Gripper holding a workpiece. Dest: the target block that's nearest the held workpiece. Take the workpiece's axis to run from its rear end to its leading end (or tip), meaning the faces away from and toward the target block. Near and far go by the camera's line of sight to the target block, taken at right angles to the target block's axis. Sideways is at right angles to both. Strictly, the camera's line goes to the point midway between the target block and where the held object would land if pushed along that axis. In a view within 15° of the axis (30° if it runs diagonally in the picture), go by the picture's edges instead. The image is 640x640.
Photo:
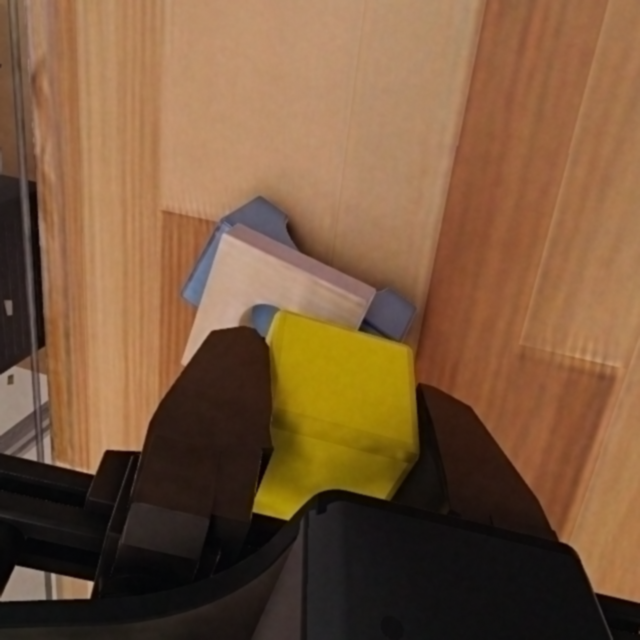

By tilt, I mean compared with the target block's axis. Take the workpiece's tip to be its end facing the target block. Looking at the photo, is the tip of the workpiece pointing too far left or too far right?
It's pointing too far left.
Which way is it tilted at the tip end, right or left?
left
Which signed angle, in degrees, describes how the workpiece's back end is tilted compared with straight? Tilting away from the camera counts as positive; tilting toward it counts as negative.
+6°
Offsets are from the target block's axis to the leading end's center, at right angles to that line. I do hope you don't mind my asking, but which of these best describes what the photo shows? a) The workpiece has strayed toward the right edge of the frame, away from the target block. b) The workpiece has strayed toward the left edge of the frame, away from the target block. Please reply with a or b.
a
